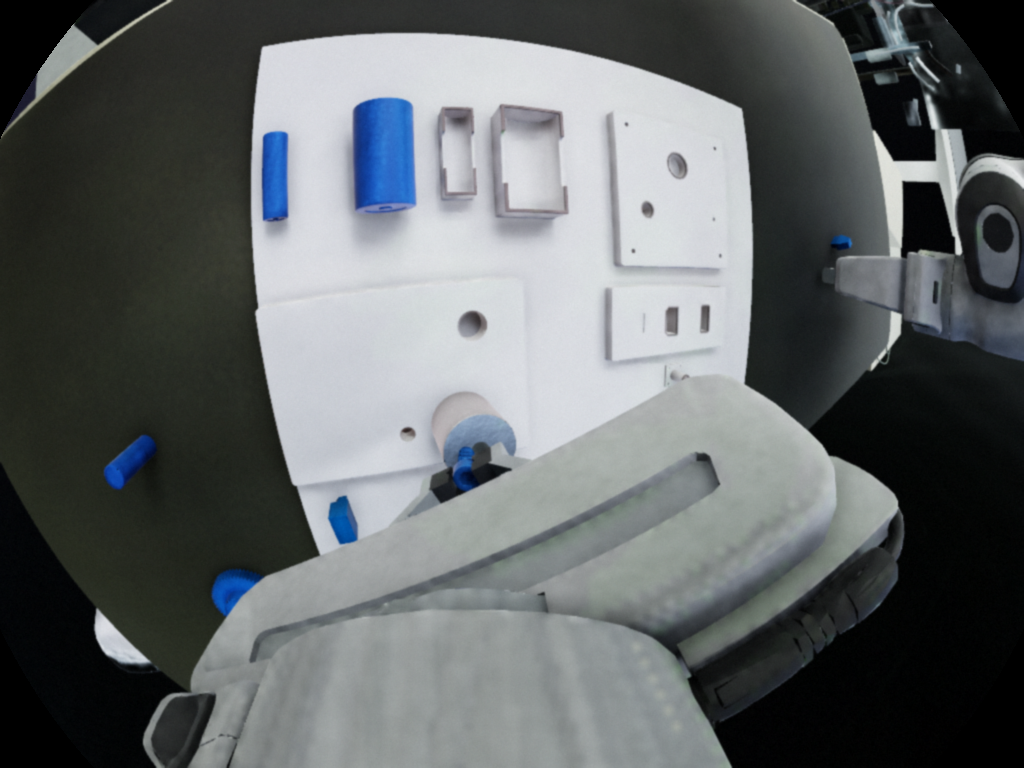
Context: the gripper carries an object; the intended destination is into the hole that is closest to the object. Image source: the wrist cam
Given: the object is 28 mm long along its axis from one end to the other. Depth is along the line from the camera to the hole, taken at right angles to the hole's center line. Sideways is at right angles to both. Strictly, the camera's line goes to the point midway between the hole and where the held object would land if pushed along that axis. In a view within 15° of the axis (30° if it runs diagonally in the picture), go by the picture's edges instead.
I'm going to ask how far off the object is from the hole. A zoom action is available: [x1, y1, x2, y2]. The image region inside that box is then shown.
[410, 410, 510, 510]
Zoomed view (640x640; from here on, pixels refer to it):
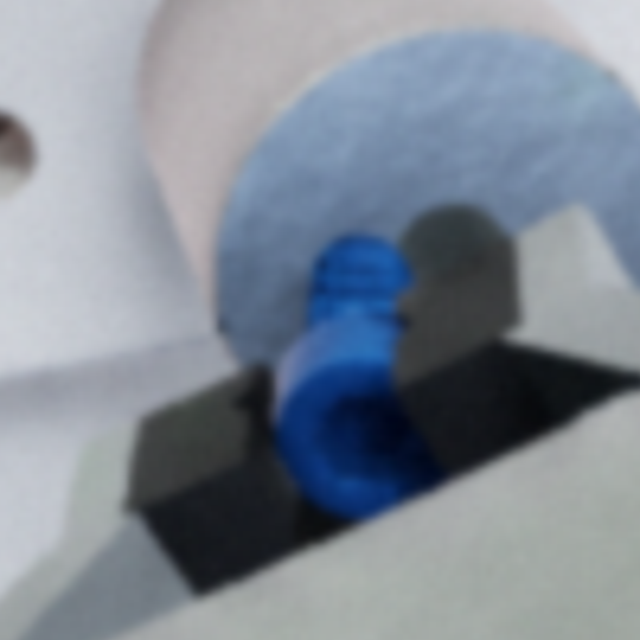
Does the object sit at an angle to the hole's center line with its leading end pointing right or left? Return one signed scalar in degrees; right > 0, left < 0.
10
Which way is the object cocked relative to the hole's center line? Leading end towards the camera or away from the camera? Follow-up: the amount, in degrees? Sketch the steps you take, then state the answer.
Leading end at (362, 280)
20 mm back along its center line: (365, 392)
If it were straight, that would be at (427, 398)
The difference has a component of 32.8 px towards the camera
At about 12.09 px/mm, that's 32.8 / 12.09 = 2.7 mm
Its back end leans asin(2.7 / 20) = 8° that way, so its leading end points away from the camera
So: Away, 8°
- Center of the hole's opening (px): (452, 255)
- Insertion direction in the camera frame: [-0.33, -0.26, 0.91]
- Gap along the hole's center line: 1.1 mm
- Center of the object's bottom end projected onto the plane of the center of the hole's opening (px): (358, 274)
